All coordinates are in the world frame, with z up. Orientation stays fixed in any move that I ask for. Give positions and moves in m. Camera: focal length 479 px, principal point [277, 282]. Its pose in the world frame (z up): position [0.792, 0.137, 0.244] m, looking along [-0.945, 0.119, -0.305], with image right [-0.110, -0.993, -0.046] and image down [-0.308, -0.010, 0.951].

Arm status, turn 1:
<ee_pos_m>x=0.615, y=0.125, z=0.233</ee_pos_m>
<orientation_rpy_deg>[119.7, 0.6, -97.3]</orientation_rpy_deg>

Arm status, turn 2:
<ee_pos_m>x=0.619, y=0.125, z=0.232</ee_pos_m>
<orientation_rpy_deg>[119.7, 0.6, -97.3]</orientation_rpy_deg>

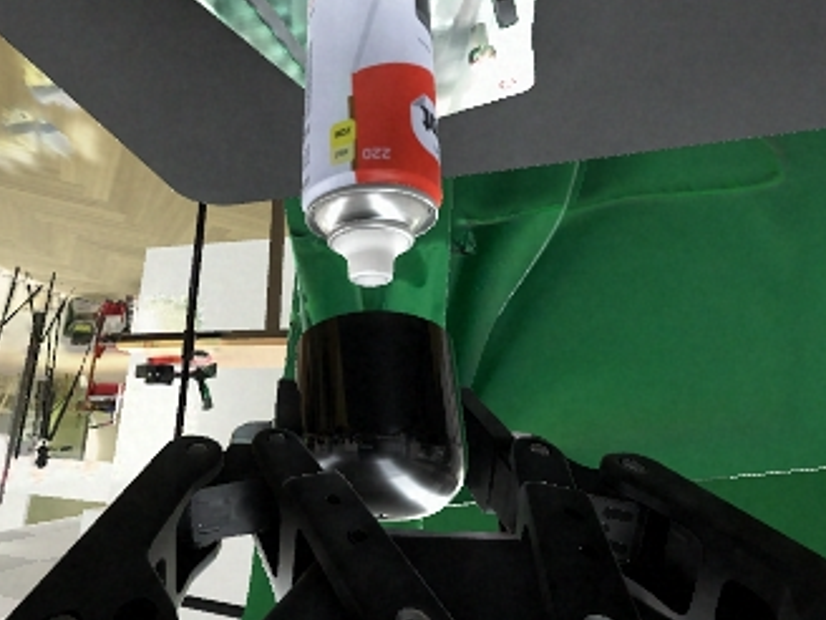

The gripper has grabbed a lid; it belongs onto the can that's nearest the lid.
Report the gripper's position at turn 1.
x=0.615, y=0.125, z=0.233

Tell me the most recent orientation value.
[119.7, 0.6, -97.3]
